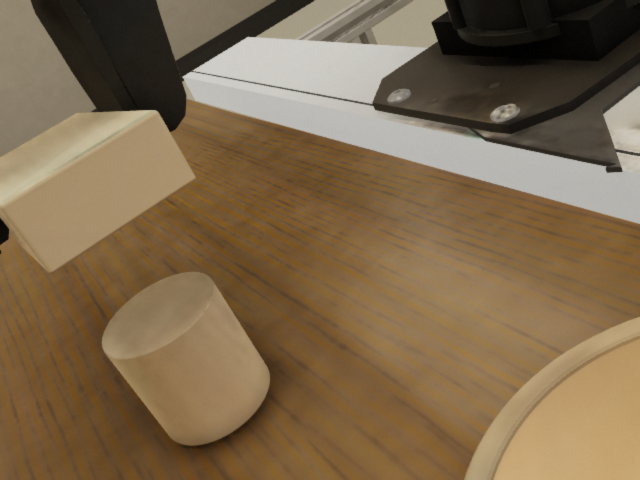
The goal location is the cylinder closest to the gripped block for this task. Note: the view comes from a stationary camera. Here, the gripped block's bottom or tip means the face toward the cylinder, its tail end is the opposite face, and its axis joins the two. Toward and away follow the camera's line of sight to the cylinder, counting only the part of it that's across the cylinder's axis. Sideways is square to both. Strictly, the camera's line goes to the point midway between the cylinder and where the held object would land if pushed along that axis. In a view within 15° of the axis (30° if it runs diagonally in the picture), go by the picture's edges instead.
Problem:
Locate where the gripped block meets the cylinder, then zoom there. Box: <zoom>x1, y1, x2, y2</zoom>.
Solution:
<zoom>0, 100, 340, 440</zoom>
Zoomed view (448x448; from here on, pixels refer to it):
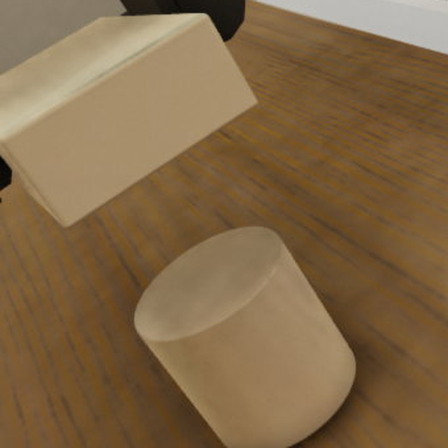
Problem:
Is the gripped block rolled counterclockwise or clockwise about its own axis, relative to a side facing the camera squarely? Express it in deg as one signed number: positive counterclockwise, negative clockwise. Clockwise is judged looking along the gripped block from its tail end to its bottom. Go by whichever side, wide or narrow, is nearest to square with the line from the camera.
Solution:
+7
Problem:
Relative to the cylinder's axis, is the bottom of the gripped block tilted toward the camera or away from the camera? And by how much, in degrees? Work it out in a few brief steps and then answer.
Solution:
Bottom at [114, 140]
10 mm back along its center line: [78, 87]
If it were straight, that would be at [78, 88]
The difference has a component of 1.5 px away from the camera
At about 1.61 px/mm, that's 1.5 / 1.61 = 0.9 mm
Its tail end leans asin(0.9 / 10) = 5° that way, so its bottom points toward the camera
Answer: toward, 5°
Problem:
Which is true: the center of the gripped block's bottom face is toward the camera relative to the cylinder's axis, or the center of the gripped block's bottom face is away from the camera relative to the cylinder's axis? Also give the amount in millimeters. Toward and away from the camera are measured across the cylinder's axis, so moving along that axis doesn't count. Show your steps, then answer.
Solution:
Bottom at [114, 140], cylinder at [206, 279]
Gap along the axis ≈ 30.4 mm
Pushed straight on, it lands at [211, 282]
Its miss has a component of 4.5 px toward the camera
Scale that way ≈ 2.59 px/mm
Offset = 4.5 / 2.59 = 1.7 mm
Answer: toward, 1.7 mm
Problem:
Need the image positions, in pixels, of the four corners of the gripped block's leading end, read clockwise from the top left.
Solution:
[3, 169], [146, 80], [260, 103], [66, 231]
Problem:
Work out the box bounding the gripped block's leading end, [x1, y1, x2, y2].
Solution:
[3, 80, 260, 231]
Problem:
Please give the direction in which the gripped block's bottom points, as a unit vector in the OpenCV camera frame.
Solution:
[0.43, 0.81, 0.39]
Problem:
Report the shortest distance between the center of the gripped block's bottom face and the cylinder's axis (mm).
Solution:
1.8 mm
